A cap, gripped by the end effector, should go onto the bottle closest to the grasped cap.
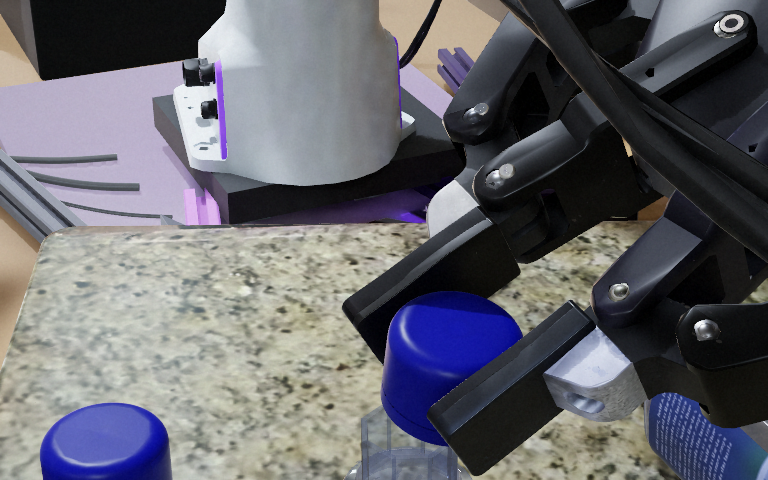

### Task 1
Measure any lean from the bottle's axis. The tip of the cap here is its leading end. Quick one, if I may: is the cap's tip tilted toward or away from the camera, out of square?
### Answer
Away
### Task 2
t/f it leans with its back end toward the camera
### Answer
true
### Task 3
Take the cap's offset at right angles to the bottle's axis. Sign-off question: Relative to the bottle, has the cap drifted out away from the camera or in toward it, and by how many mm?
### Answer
In toward the camera, 12.2 mm
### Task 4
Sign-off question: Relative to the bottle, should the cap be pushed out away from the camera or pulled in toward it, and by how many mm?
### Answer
Out away from the camera, 12.2 mm
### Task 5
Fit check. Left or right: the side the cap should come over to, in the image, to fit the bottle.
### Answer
Left
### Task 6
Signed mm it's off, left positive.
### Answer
-8.2 mm
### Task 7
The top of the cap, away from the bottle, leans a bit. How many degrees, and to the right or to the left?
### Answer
5° to the right
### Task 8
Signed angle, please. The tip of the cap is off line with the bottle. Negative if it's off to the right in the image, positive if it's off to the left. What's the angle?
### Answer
5°
